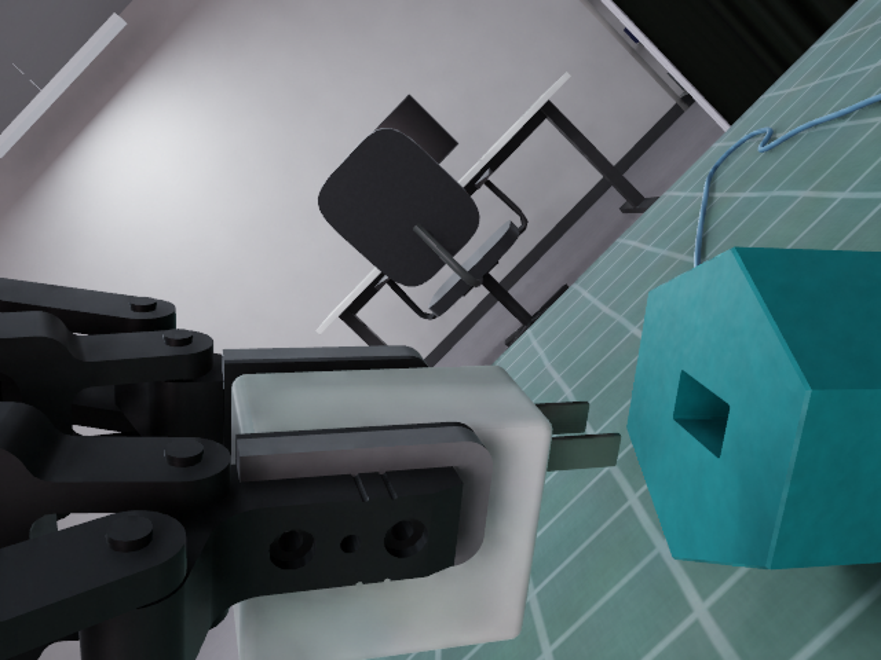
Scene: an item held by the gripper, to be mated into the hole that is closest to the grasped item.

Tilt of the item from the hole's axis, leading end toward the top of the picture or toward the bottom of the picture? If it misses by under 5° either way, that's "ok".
ok
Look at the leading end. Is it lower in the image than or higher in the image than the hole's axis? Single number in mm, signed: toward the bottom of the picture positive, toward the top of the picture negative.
3.5
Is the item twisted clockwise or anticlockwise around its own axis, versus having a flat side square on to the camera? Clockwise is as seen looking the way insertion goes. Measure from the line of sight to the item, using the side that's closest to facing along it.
clockwise
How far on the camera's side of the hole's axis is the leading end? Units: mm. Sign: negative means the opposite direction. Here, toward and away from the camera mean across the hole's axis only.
6.3
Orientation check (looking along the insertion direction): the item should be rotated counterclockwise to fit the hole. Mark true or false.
True
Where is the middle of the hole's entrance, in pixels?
(699, 412)
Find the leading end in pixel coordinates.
(601, 432)
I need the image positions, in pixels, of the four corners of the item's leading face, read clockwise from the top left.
(587, 399), (623, 435), (617, 467), (582, 429)
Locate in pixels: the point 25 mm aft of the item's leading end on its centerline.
(473, 440)
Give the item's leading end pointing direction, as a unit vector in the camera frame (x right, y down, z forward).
[0.95, -0.02, 0.30]
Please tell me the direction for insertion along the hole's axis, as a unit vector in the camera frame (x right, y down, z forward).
[0.97, 0.01, 0.24]
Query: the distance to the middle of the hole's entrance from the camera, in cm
17.9 cm
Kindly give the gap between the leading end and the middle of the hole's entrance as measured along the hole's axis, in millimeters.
23.9
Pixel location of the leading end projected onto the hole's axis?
(587, 414)
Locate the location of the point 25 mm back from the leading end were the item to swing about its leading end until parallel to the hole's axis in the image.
(470, 435)
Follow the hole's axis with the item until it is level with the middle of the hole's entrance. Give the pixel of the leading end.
(718, 430)
